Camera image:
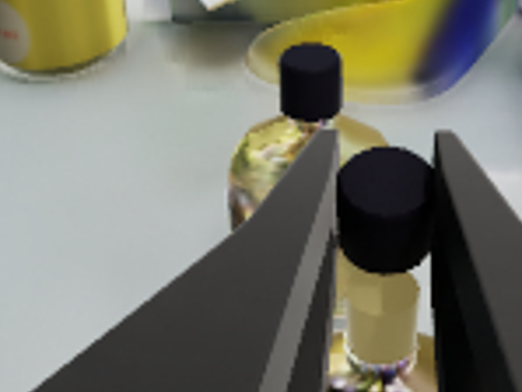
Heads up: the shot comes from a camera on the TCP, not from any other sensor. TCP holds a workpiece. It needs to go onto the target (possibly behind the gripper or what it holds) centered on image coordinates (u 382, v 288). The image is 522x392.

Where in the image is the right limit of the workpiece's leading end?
(434, 237)

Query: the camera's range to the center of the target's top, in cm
12.1 cm

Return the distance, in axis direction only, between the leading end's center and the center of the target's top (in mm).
5 mm

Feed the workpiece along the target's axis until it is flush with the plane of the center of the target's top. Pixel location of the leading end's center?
(385, 261)

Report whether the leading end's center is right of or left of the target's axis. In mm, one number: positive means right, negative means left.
0

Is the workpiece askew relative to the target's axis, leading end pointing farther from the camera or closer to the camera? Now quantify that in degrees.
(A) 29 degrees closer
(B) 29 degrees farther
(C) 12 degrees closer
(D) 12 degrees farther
D

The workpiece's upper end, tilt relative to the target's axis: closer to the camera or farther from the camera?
closer

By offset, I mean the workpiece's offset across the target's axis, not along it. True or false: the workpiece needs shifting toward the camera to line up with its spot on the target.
True
